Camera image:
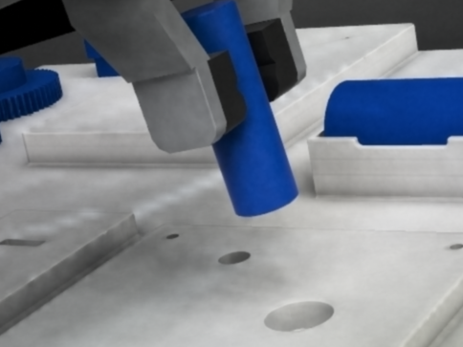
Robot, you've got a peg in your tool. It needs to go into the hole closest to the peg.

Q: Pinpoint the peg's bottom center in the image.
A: [267, 204]
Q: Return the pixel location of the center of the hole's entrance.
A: [298, 315]
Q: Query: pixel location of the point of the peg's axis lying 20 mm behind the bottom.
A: [241, 126]
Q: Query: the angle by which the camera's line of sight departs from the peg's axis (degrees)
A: 75
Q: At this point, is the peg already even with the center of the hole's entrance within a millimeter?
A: No
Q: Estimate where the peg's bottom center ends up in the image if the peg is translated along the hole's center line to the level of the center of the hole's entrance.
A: [287, 316]
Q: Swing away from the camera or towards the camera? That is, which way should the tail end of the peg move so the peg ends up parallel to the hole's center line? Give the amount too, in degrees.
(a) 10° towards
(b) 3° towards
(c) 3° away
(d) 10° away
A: b
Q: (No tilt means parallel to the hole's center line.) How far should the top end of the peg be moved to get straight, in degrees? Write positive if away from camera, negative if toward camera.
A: -3°
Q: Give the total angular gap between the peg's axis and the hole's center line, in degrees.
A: 9
